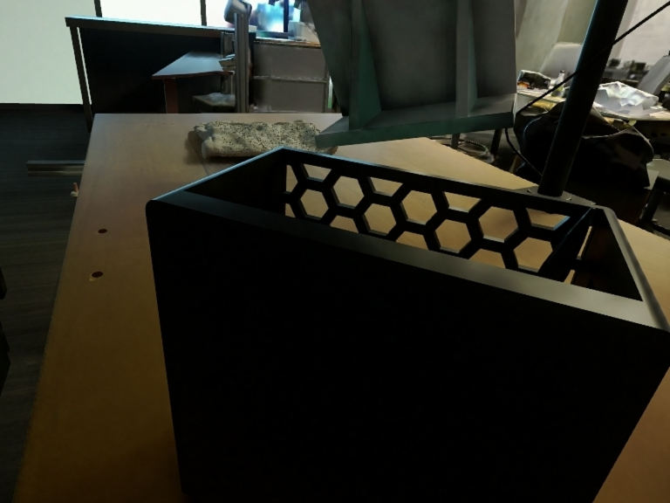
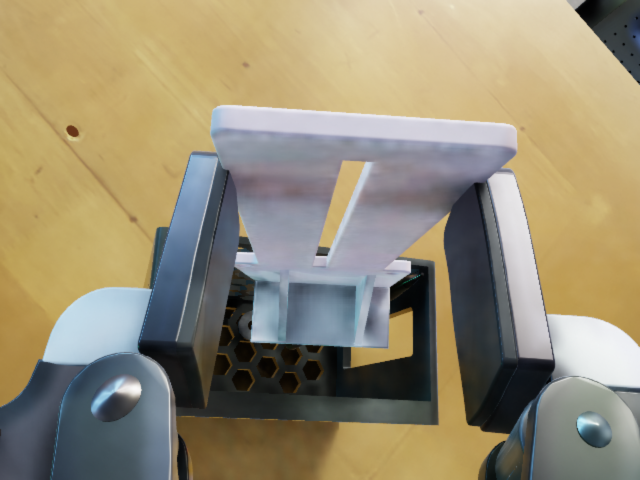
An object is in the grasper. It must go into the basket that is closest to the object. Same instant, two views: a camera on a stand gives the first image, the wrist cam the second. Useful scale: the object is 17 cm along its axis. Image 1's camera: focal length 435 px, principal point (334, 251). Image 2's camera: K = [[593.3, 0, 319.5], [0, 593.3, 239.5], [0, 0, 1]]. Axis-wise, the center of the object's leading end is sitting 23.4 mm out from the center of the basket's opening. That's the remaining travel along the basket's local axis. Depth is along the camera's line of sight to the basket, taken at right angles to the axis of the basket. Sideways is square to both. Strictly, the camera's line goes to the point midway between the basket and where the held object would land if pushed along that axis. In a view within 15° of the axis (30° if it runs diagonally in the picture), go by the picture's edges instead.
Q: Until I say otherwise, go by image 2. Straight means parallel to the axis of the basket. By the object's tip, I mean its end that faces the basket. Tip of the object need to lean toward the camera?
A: Yes

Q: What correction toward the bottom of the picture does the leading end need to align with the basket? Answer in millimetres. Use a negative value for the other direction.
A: +1

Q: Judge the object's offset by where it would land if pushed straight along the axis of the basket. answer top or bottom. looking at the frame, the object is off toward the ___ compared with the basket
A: top

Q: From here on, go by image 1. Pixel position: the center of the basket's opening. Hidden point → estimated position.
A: (405, 200)

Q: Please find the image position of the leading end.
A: (417, 126)

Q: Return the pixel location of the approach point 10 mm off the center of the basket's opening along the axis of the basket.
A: (409, 170)

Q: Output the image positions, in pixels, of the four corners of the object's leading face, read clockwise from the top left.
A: (317, 149), (349, 125), (517, 103), (514, 128)

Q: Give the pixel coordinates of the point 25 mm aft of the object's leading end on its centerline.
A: (406, 35)

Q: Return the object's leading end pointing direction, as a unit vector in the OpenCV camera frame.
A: [0.20, 0.87, 0.44]

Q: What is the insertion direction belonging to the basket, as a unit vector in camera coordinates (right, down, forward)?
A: [-0.08, 0.89, 0.46]

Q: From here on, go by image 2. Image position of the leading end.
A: (321, 310)

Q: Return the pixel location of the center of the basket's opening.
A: (304, 320)

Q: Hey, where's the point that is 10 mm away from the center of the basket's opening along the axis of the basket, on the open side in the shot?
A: (311, 317)

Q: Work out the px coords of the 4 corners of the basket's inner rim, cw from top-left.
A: (169, 234), (428, 265), (431, 401), (151, 388)

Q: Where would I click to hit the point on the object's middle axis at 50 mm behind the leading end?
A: (329, 297)

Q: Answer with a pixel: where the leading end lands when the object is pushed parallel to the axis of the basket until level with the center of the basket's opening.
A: (304, 318)

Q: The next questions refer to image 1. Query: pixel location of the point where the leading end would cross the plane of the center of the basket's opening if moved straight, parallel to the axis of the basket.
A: (405, 199)
